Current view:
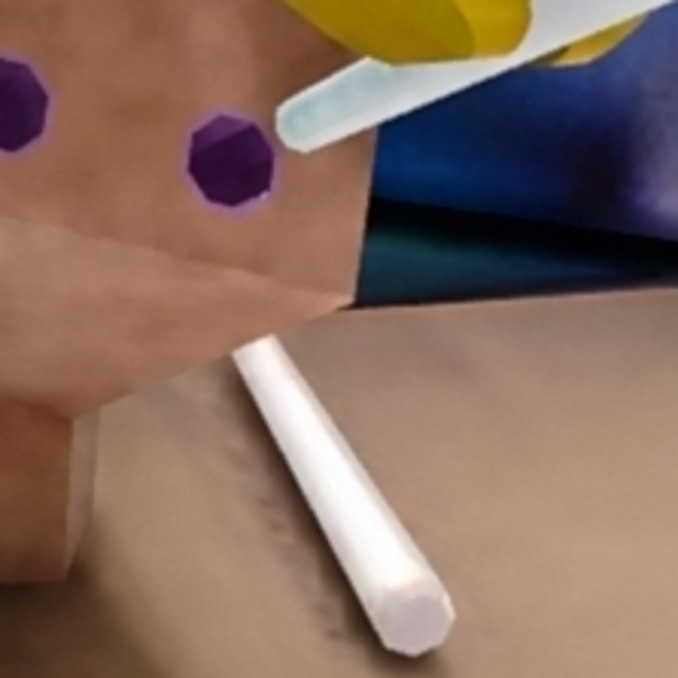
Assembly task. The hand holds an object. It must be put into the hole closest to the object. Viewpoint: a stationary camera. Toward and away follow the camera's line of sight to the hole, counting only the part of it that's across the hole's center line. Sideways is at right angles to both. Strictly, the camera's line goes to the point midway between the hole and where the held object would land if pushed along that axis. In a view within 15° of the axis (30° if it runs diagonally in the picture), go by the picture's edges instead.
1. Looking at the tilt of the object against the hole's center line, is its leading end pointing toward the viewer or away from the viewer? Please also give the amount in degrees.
toward, 6 deg
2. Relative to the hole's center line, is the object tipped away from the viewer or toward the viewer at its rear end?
away
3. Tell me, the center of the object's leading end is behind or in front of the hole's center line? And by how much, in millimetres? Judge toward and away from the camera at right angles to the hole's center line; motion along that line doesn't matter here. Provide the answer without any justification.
0 mm
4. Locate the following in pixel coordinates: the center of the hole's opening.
x=231, y=162
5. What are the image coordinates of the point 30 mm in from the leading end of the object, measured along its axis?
x=535, y=12
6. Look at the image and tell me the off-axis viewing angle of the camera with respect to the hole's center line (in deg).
26 deg
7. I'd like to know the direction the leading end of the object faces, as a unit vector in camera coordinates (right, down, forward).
[-0.48, 0.19, 0.86]
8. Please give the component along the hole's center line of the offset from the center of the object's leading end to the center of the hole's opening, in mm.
9 mm
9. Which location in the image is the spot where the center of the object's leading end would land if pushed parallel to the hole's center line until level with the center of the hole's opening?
x=235, y=156
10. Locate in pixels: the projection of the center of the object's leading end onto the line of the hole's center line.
x=288, y=133
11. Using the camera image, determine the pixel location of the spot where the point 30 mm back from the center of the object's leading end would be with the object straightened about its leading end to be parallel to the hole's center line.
x=496, y=27
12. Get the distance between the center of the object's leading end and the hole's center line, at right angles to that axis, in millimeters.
1 mm
